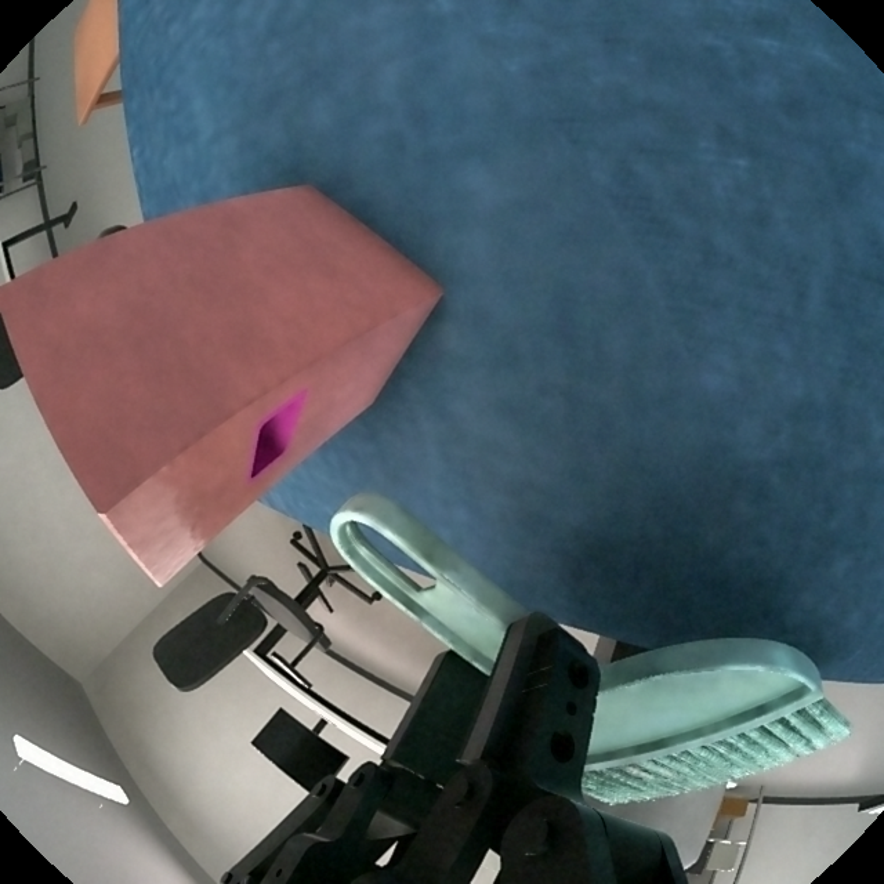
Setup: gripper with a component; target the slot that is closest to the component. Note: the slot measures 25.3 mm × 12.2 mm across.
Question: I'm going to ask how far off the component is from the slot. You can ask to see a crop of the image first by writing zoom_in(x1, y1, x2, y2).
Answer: zoom_in(120, 260, 520, 660)
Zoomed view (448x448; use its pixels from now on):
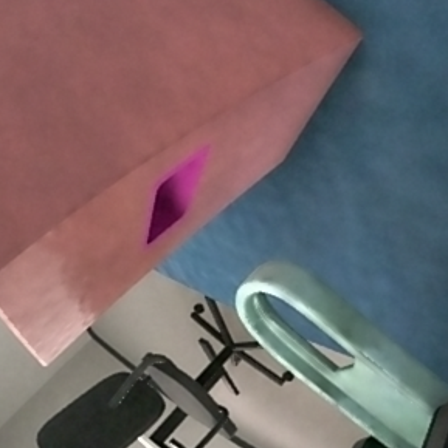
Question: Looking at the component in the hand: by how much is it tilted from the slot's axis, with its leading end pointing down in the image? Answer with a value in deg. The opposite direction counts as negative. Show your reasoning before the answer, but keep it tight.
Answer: Leading end at x=248, y=277
30 mm back along its center line: x=355, y=368
If it were straight, that would be at x=353, y=371
The difference has a component of 3.2 px up in the image
At about 4.62 px/mm, that's 3.2 / 4.62 = 0.7 mm
Its back end leans asin(0.7 / 30) = 1° that way, so its leading end points down in the image
Answer: 1
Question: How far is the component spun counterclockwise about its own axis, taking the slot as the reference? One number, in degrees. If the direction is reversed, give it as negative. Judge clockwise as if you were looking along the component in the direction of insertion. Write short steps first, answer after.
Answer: Across its leading end, its midline runs from x=236, y=288 to x=258, y=266
Matched to the slot, that would run from x=235, y=290 to x=259, y=264
So it's rolled about 12° clockwise
Answer: -12
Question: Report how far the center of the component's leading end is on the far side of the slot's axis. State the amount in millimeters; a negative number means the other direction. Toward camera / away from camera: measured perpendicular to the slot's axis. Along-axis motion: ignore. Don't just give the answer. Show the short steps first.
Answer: Leading end at x=248, y=277, slot at x=172, y=202
Gap along the axis ≈ 21.0 mm
Pushed straight in, it lands at x=178, y=208
Its miss has a component of 8.0 px farther from the camera
Scale that way ≈ 1.33 px/mm
Offset = 8.0 / 1.33 = 6.0 mm
Answer: 6.0
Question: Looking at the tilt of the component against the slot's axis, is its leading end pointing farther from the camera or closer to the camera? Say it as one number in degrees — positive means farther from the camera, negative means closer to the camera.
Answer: 0
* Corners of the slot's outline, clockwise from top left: x=157, y=185, x=206, y=151, x=184, y=215, x=146, y=246
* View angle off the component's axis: 87 degrees
